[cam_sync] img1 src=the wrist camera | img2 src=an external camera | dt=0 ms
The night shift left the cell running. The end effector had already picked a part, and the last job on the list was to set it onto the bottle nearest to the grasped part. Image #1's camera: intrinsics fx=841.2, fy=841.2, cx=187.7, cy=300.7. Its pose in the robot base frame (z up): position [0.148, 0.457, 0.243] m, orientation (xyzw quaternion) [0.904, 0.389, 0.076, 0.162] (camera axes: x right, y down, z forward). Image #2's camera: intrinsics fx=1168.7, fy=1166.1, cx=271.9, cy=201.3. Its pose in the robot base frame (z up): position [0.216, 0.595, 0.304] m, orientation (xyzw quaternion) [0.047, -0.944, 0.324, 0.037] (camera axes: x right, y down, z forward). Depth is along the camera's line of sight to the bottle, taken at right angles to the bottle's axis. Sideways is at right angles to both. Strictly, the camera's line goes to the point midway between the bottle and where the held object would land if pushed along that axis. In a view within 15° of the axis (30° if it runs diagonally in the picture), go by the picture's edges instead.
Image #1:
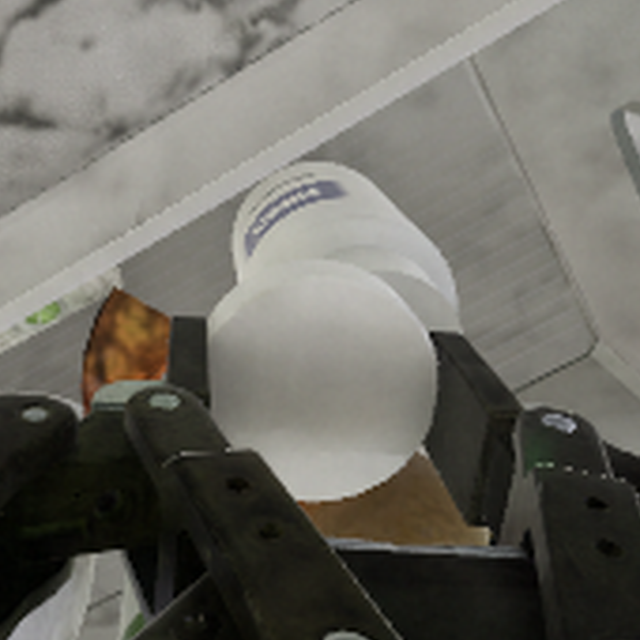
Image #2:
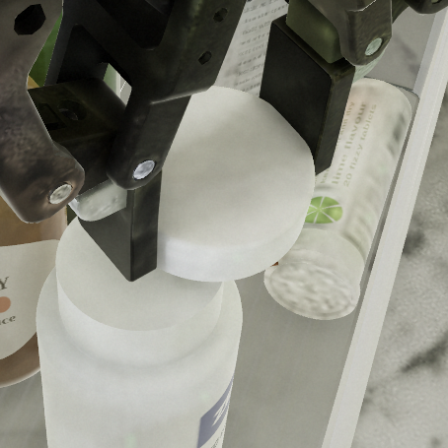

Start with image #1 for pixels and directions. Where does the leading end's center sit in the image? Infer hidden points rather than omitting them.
(308, 369)
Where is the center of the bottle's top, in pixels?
(372, 356)
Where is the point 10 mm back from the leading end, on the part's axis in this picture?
(315, 387)
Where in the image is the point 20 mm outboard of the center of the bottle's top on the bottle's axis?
(394, 397)
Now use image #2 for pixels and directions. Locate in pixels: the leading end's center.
(207, 196)
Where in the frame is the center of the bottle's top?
(141, 257)
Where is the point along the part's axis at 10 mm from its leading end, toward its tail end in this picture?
(212, 172)
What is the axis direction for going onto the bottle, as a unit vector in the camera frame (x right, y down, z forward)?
[-0.10, 0.61, 0.79]
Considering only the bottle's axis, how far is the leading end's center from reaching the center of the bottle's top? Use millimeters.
14.3 mm
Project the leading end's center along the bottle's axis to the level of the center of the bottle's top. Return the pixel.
(204, 232)
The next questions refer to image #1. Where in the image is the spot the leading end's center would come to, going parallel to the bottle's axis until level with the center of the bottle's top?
(298, 341)
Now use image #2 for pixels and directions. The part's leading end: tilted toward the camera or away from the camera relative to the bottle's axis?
Away
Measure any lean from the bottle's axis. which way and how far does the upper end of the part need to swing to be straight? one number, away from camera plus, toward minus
+3°
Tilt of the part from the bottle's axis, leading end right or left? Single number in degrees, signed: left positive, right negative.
+3
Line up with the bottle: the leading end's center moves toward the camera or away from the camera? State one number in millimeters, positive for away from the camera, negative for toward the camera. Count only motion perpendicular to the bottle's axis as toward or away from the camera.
-8.7
